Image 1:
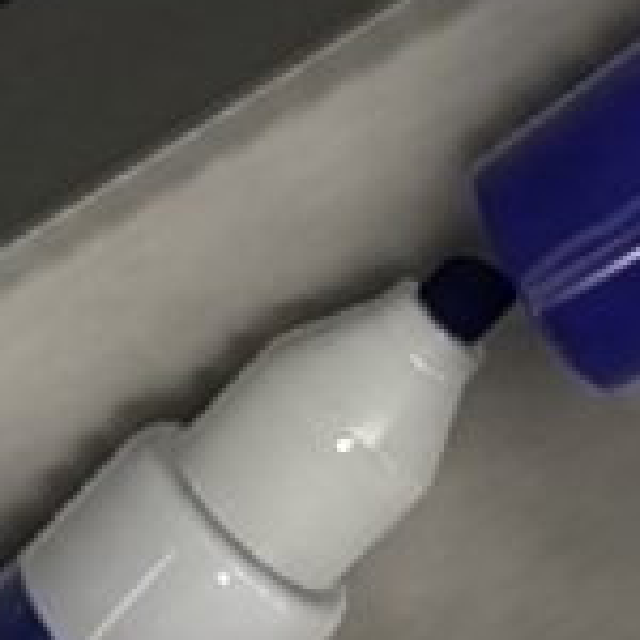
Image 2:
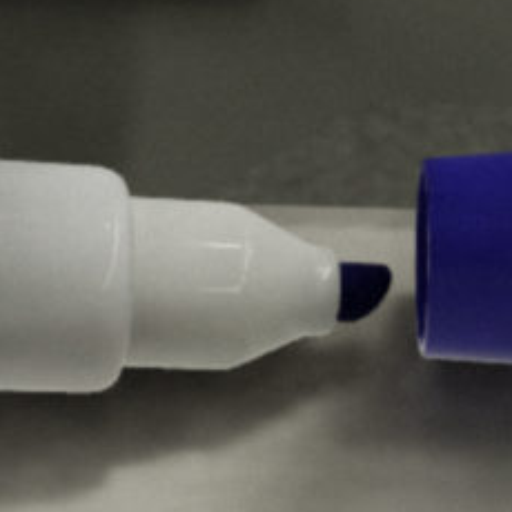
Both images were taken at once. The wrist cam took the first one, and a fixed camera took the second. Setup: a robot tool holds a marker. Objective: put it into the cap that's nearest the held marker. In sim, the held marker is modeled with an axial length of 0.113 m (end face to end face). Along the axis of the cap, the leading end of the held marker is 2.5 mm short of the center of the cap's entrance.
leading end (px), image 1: (502, 267)
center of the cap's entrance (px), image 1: (546, 277)
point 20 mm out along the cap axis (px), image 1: (268, 445)
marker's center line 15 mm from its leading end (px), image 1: (328, 444)
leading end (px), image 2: (388, 283)
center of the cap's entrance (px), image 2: (421, 258)
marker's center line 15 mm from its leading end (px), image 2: (203, 274)
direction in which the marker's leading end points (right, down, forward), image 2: [0.98, 0.02, 0.22]
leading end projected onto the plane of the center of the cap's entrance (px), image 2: (419, 283)
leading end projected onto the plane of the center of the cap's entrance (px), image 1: (538, 245)
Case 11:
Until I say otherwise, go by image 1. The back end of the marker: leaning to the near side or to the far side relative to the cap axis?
near side
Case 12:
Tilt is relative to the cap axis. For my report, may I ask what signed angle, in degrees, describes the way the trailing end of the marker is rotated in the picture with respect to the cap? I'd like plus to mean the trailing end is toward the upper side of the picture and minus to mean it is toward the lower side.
-14°
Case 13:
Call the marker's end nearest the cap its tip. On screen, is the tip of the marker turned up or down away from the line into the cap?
up
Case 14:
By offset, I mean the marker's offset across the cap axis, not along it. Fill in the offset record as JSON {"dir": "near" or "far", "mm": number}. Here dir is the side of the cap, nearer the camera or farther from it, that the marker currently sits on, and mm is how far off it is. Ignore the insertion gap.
{"dir": "far", "mm": 2.2}
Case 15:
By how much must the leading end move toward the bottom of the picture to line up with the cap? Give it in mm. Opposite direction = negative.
1.8
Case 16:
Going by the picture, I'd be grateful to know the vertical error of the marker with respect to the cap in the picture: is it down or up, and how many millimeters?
Up, 1.8 mm
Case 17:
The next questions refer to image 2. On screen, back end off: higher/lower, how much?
Higher, 3°
